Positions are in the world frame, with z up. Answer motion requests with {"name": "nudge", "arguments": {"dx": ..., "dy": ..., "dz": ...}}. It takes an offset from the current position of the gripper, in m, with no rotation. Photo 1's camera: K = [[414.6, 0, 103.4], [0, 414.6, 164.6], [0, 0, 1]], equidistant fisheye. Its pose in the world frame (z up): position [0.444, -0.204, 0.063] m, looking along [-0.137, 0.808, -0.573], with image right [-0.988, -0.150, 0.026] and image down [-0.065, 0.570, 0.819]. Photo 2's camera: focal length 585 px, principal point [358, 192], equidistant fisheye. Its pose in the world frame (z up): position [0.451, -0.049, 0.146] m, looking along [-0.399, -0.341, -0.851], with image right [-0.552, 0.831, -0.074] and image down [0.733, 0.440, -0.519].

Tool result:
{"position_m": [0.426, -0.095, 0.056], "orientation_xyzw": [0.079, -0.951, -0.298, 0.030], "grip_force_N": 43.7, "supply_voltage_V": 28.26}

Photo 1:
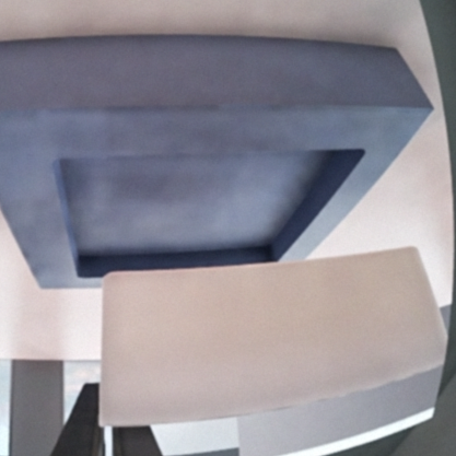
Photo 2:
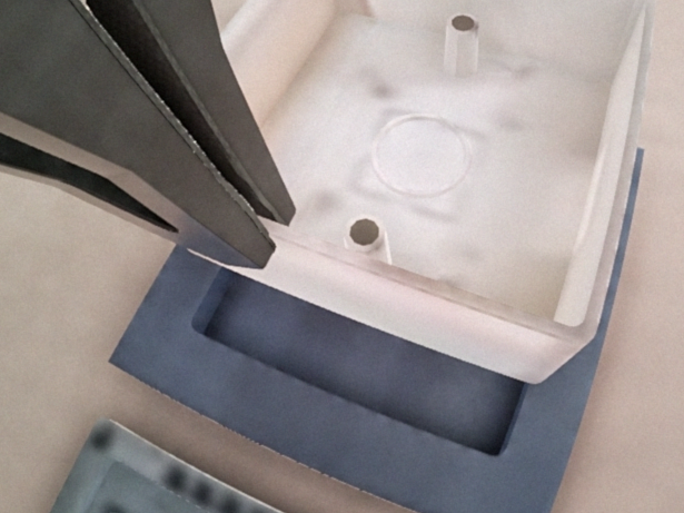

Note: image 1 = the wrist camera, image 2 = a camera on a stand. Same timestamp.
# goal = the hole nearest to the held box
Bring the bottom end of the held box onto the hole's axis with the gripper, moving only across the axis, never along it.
{"name": "nudge", "arguments": {"dx": 0.010, "dy": 0.001, "dz": 0.000}}
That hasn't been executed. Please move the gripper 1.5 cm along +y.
{"name": "nudge", "arguments": {"dx": 0.000, "dy": 0.015, "dz": 0.000}}
